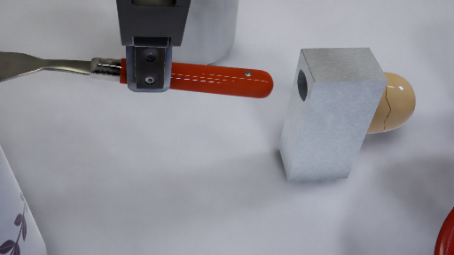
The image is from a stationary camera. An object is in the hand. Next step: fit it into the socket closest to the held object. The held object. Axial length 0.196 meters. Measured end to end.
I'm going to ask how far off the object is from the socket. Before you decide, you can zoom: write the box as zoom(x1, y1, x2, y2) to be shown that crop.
zoom(140, 0, 310, 170)
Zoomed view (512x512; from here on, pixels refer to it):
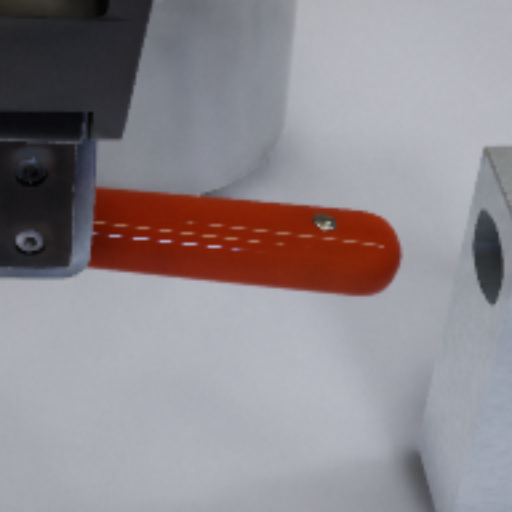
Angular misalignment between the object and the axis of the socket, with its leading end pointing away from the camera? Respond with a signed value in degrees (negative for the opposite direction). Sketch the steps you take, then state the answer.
If it were straight, the object would be seen about 76° from end-on
It's seen about 70° from end-on
Its back end leans 76 - 70 = 6° toward the camera, so its leading end points away from the camera
=> 6
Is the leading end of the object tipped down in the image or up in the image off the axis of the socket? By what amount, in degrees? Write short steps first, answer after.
Leading end at (398,257)
50 mm back along its center line: (142,233)
If it were straight, that would be at (138,264)
The difference has a component of 29.7 px up in the image
At about 5.41 px/mm, that's 29.7 / 5.41 = 5.5 mm
Its back end leans asin(5.5 / 50) = 6° that way, so its leading end points down in the image
=> down, 6°
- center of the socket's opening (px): (487,256)
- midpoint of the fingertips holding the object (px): (22,231)
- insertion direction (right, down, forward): [0.99, -0.04, 0.13]
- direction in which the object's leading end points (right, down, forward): [0.97, 0.06, 0.25]
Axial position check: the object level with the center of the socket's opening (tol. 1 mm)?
no
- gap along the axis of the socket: 17.4 mm
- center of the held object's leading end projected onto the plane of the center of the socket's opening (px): (486,254)
